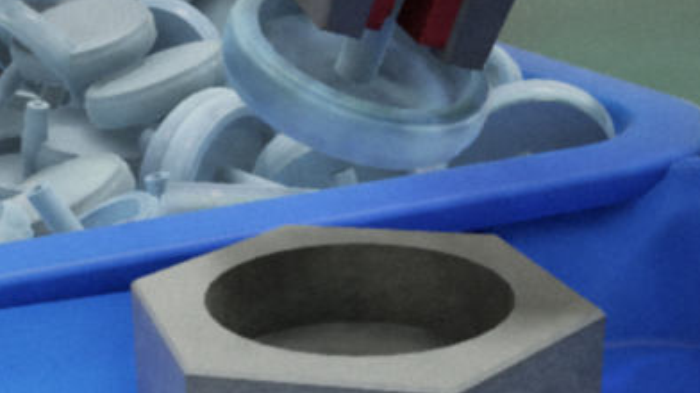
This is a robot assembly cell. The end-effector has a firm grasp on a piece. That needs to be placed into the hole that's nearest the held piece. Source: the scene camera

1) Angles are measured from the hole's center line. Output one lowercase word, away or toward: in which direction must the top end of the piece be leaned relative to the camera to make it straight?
away
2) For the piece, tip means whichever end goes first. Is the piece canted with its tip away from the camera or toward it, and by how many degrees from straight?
Tip away from the camera, 16°
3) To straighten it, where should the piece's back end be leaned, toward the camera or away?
It should be leaned away from the camera.
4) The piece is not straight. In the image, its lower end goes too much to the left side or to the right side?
left
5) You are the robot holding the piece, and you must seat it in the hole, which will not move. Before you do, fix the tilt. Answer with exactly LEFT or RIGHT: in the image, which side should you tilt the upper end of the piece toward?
LEFT
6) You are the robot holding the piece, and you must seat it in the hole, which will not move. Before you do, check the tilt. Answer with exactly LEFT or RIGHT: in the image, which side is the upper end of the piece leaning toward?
RIGHT
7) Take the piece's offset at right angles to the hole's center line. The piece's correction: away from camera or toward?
Toward the camera.
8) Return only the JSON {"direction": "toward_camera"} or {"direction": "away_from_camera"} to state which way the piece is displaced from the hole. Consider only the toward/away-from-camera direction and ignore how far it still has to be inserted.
{"direction": "away_from_camera"}
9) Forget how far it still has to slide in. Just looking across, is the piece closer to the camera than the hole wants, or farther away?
farther away
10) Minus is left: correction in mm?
1.3 mm
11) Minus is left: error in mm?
-1.3 mm
